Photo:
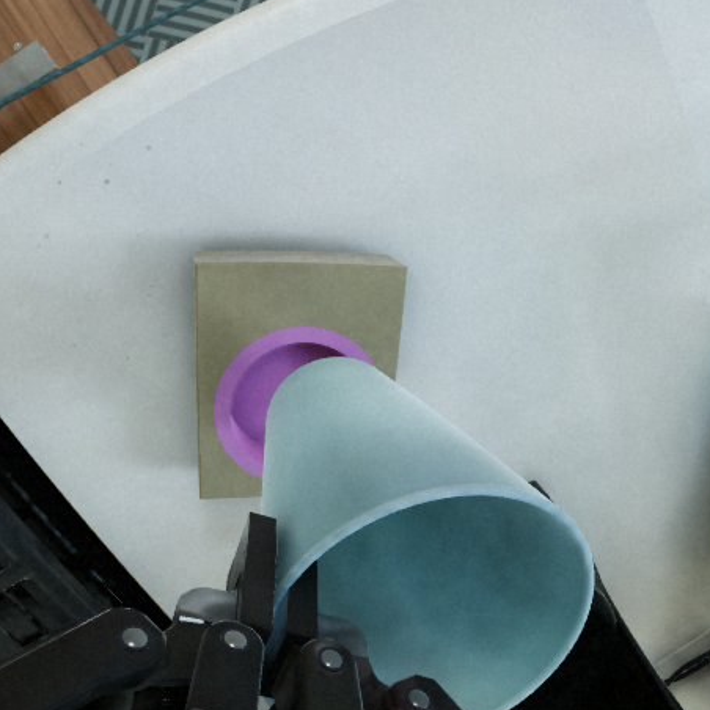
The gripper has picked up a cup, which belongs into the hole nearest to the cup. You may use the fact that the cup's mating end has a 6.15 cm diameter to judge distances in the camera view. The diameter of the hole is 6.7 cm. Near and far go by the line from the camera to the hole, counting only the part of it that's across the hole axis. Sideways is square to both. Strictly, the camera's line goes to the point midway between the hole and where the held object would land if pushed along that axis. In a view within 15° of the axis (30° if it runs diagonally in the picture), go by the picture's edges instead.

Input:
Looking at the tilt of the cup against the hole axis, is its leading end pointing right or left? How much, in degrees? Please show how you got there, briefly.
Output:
Leading end at [332, 418]
50 mm back along its center line: [361, 480]
If it were straight, that would be at [363, 479]
The difference has a component of 2.0 px left
At about 2.91 px/mm, that's 2.0 / 2.91 = 0.7 mm
Its tail end leans asin(0.7 / 50) = 1° that way, so its leading end points right
Answer: right, 1 degree
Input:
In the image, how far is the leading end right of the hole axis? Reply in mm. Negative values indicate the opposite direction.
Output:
11.2
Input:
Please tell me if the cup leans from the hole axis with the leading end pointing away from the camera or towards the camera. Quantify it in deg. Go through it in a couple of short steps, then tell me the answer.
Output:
If it were straight, the cup would be seen about 27° from end-on
It's seen about 28° from end-on
Its tail end leans 28 - 27 = 1° away from the camera, so its leading end points towards the camera
Answer: towards, 1 degree
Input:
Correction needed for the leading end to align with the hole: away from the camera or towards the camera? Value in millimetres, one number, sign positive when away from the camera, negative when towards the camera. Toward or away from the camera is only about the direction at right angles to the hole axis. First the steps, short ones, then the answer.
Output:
Leading end at [332, 418], hole at [300, 409]
Gap along the axis ≈ 39.9 mm
Pushed straight in, it lands at [314, 383]
Its miss has a component of 17.6 px towards the camera
Scale that way ≈ 1.93 px/mm
Offset = 17.6 / 1.93 = 9.1 mm
Answer: 9.1
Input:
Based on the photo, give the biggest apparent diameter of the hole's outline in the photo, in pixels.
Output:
141 px
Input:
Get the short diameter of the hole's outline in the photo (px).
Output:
126 px
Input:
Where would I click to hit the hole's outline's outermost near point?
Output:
[271, 349]
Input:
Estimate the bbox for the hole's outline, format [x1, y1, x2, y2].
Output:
[229, 342, 368, 471]
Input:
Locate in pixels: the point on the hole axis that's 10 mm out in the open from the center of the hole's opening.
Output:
[304, 418]
